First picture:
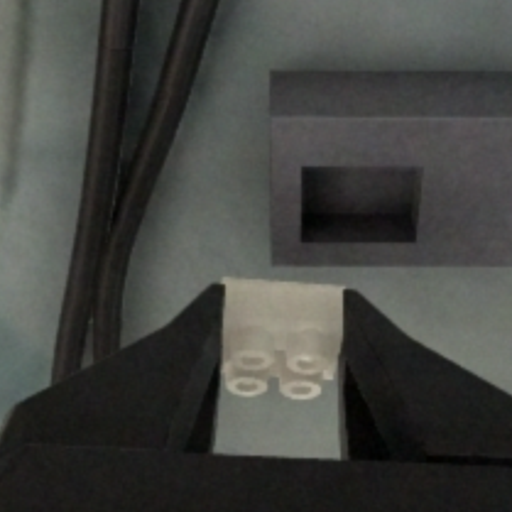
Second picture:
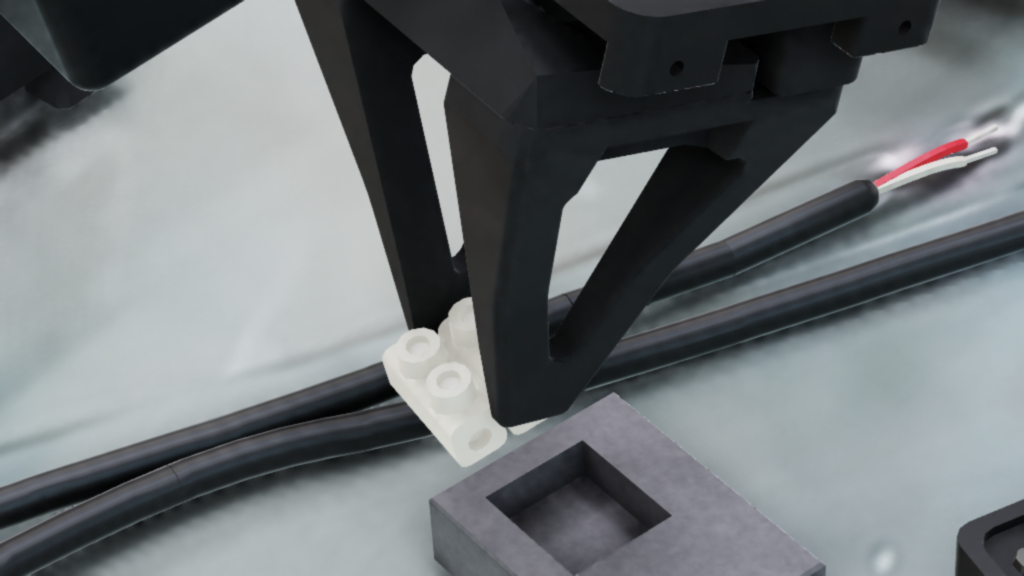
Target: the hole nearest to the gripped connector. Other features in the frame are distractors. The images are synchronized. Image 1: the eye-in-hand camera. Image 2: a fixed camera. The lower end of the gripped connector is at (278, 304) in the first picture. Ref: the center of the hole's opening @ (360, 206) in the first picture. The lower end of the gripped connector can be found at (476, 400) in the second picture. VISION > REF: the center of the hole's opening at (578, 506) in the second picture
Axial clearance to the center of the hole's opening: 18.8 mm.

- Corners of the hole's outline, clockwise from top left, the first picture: (301, 166), (423, 167), (415, 243), (300, 242)
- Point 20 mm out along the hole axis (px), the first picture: (366, 281)
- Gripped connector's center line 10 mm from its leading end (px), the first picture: (277, 352)
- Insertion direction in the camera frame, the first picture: [0.00, -0.55, 0.84]
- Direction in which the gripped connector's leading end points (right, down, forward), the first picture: [0.01, -0.69, 0.73]
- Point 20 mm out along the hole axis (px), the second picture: (574, 424)
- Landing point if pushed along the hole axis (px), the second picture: (482, 476)
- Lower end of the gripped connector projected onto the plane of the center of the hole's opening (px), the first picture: (279, 234)

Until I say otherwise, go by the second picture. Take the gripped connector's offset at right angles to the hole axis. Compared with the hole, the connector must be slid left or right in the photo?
Right

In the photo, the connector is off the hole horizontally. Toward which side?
The left side

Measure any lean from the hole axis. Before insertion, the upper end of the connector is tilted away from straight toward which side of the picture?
Left

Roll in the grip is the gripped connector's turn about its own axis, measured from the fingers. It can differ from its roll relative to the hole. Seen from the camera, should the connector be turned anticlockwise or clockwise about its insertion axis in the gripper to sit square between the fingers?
Anticlockwise

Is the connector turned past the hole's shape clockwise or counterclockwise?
clockwise

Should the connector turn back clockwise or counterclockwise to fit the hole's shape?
counterclockwise

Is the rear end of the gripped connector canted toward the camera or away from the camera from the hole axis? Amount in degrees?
Toward, 6 degrees

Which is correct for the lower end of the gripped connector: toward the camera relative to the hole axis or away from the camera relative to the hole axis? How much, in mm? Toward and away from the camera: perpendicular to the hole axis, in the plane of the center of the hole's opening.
Away, 9 mm

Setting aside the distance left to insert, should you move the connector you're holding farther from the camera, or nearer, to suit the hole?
Nearer

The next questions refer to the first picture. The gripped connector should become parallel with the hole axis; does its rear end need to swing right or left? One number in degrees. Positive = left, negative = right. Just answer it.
-1
